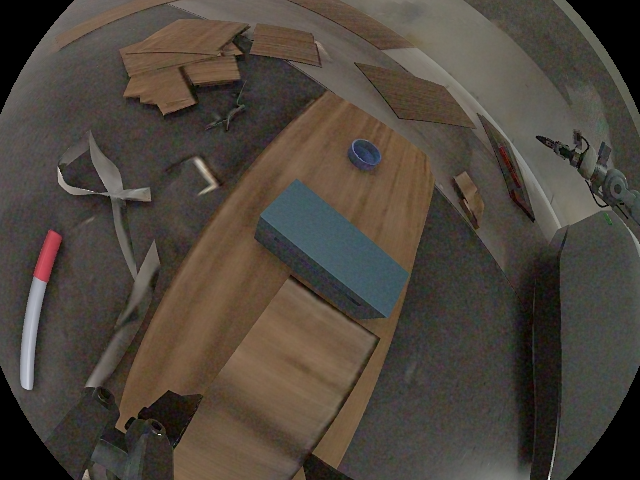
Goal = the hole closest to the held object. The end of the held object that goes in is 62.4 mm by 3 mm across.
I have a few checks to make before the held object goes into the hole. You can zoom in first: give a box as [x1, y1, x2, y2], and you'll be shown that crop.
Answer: [120, 100, 500, 480]
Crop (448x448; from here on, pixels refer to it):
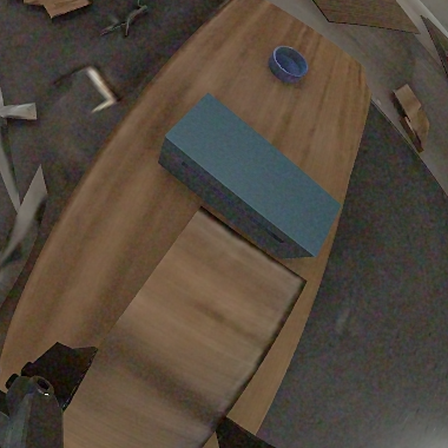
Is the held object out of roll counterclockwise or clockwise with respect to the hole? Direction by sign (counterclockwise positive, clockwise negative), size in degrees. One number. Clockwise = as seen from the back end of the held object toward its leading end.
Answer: 3
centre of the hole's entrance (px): x=233, y=204
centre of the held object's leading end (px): x=255, y=246
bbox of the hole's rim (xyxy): [181, 160, 285, 243]
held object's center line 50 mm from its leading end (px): x=195, y=340
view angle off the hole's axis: 69°
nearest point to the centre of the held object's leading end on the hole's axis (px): x=219, y=224
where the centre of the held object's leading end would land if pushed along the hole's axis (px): x=269, y=224
